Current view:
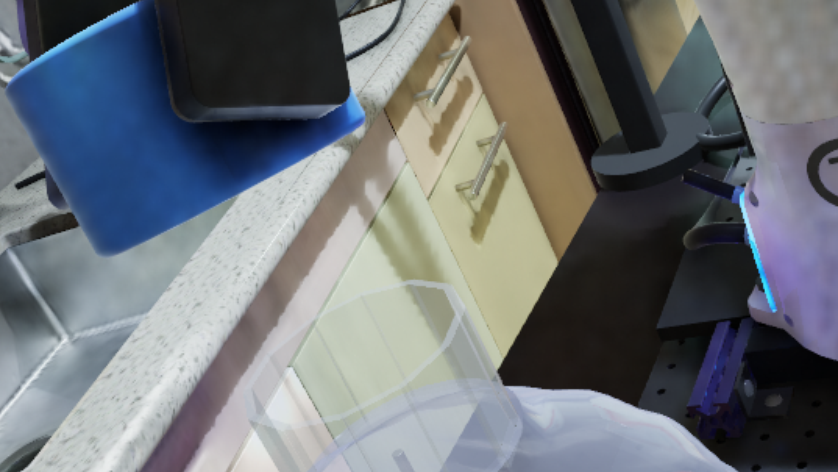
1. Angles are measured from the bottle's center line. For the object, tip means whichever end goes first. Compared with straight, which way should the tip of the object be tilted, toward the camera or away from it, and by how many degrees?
Away from the camera, 14.4°

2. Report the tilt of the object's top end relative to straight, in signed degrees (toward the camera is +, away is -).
-14.4°

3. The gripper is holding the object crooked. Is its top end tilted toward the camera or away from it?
away

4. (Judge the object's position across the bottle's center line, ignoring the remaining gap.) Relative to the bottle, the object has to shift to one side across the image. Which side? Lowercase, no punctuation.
right

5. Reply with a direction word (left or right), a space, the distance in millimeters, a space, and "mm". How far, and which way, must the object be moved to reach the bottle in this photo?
right 4 mm

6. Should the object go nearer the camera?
Yes

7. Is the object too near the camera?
No
